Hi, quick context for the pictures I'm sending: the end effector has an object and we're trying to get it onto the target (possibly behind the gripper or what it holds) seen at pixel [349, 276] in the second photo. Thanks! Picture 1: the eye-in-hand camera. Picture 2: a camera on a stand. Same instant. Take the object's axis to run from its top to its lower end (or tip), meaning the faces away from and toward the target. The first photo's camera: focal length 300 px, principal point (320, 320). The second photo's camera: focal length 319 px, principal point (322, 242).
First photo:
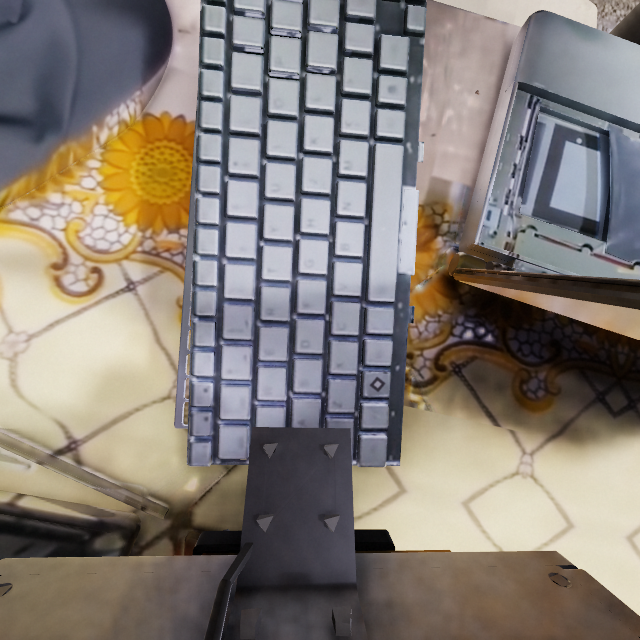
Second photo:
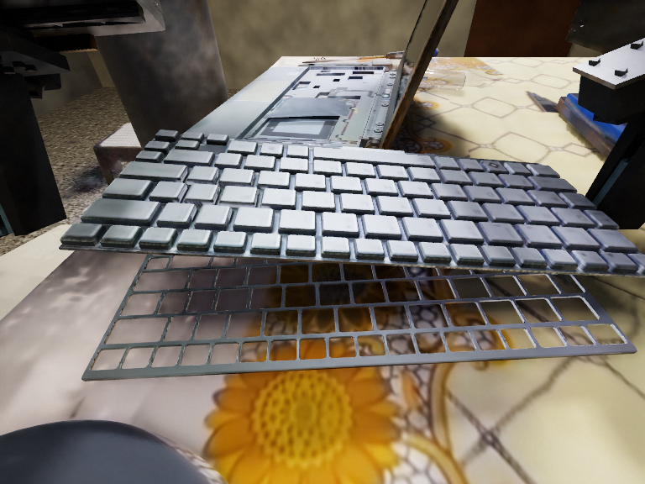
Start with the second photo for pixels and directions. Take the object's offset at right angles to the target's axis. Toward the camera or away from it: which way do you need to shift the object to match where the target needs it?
Toward
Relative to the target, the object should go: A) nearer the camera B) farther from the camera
A
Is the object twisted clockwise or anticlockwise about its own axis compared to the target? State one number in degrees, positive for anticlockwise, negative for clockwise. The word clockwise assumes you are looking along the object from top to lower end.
0
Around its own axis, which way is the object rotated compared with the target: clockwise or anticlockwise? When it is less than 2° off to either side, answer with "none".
none
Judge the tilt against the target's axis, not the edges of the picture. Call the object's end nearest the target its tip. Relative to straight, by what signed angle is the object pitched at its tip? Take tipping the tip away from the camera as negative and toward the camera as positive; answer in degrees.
+2°
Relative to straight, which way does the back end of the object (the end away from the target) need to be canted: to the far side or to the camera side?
Camera side
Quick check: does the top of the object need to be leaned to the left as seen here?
Yes.
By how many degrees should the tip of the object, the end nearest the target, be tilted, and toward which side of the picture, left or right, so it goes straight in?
7° to the right
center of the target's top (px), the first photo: (278, 219)
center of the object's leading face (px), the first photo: (310, 206)
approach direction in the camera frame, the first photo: [-0.07, 0.09, 0.99]
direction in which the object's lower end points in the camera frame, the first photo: [-0.08, -0.04, 1.00]
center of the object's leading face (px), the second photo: (370, 193)
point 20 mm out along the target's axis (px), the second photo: (350, 251)
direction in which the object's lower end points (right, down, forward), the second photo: [-0.10, 0.75, 0.66]
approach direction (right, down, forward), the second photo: [0.03, 0.74, 0.67]
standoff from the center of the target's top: 44.7 mm
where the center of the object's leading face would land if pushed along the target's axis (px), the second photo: (365, 253)
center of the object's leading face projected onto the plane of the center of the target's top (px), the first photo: (307, 239)
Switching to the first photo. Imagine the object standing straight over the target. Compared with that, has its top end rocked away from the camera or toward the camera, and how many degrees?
Toward the camera, 7 degrees.
